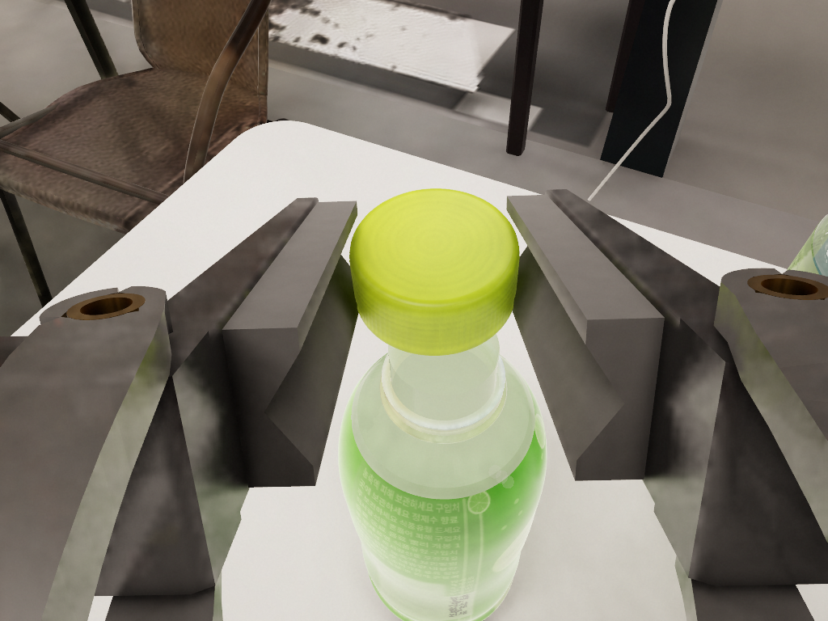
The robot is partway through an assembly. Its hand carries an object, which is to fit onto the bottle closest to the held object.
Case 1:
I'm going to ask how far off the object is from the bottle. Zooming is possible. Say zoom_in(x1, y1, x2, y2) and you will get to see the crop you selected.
zoom_in(280, 170, 640, 530)
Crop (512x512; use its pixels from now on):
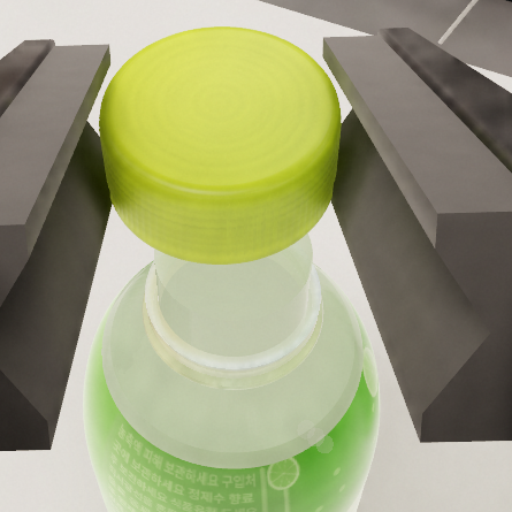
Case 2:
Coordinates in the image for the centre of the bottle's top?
(233, 251)
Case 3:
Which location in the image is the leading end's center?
(220, 169)
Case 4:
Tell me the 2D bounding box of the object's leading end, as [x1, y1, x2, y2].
[107, 88, 336, 265]
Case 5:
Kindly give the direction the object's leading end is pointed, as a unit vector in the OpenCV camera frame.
[0.04, 0.61, 0.79]
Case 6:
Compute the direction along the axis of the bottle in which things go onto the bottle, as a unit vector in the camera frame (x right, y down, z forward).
[0.03, 0.62, 0.78]
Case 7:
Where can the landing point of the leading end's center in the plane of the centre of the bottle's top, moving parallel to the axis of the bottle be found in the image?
(221, 279)
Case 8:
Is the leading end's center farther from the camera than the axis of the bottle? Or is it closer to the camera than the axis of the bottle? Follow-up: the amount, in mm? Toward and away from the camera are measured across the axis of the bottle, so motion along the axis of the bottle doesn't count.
5.4 mm closer
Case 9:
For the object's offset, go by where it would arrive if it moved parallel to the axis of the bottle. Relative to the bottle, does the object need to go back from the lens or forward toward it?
Back from the lens, 5.4 mm.
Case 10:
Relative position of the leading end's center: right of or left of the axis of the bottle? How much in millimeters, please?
1.9 mm left
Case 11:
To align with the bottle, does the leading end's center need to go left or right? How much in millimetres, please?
1.9 mm right
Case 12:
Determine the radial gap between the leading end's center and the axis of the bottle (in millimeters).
5.7
